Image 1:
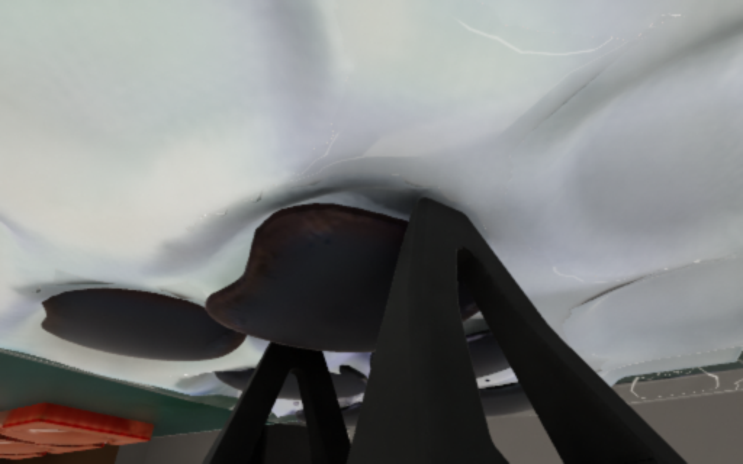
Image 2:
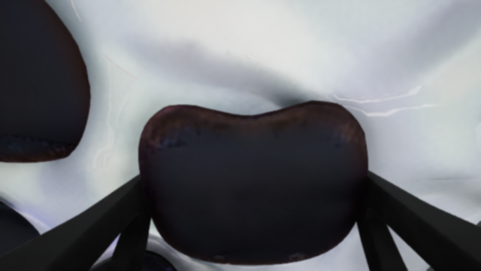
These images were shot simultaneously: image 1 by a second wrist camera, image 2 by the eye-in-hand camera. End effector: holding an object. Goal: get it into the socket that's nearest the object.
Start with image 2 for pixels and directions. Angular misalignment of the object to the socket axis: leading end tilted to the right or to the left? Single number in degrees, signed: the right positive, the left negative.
-1
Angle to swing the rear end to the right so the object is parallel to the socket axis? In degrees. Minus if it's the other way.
-1
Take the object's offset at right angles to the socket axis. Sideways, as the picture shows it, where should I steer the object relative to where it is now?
Further left
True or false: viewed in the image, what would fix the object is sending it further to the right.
False
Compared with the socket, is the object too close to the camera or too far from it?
Too close
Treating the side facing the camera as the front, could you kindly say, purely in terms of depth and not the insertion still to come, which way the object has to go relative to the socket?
Toward the back
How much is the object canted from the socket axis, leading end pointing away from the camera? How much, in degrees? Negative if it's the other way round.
-1
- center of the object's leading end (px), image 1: (350, 294)
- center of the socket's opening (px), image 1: (362, 276)
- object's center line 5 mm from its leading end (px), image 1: (350, 309)
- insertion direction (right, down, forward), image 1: [-0.02, -0.82, 0.57]
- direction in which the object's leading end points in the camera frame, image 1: [-0.05, -0.82, 0.57]
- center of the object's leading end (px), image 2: (250, 190)
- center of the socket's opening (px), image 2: (237, 186)
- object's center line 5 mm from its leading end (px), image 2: (250, 200)
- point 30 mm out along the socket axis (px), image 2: (233, 250)
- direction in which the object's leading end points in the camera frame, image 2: [0.03, -0.56, 0.83]
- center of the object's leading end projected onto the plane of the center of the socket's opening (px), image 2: (251, 171)
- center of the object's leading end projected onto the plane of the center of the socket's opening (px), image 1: (350, 262)
